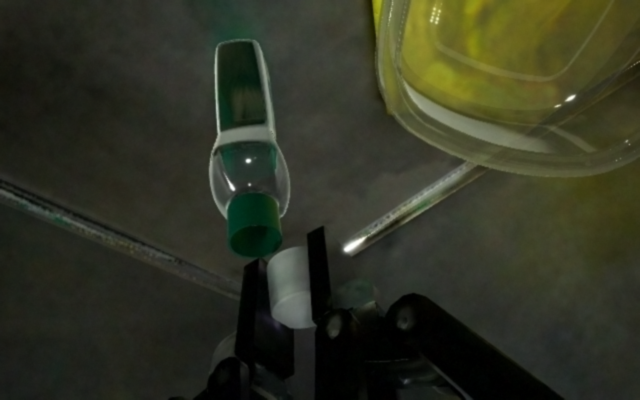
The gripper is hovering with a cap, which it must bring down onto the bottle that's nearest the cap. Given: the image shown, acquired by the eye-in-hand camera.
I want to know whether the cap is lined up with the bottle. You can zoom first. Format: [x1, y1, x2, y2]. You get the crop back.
[170, 130, 380, 340]
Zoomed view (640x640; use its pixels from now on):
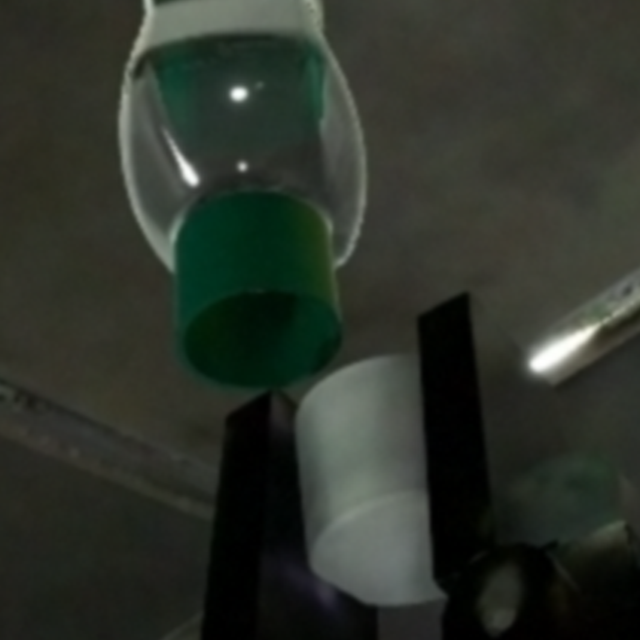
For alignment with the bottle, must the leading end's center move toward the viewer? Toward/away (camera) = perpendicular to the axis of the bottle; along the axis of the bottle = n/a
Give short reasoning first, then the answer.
Leading end at (391, 415), bottle at (260, 340)
Gap along the axis ≈ 11.8 mm
Pushed straight on, it lands at (379, 339)
Its miss has a component of 13.3 px away from the viewer
Scale that way ≈ 5.15 px/mm
Offset = 13.3 / 5.15 = 2.6 mm
Answer: yes
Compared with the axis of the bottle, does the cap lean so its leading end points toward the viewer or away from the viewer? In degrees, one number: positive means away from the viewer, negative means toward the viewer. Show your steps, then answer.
If it were straight, the cap would be seen about 54° from end-on
It's seen about 53° from end-on
Its tail end leans 54 - 53 = 1° toward the viewer, so its leading end points away from the viewer
Answer: 1
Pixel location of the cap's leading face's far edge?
(394, 470)
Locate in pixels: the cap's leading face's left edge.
(294, 428)
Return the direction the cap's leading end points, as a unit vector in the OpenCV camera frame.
[-0.17, -0.69, 0.71]
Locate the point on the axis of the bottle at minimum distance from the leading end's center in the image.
(265, 419)
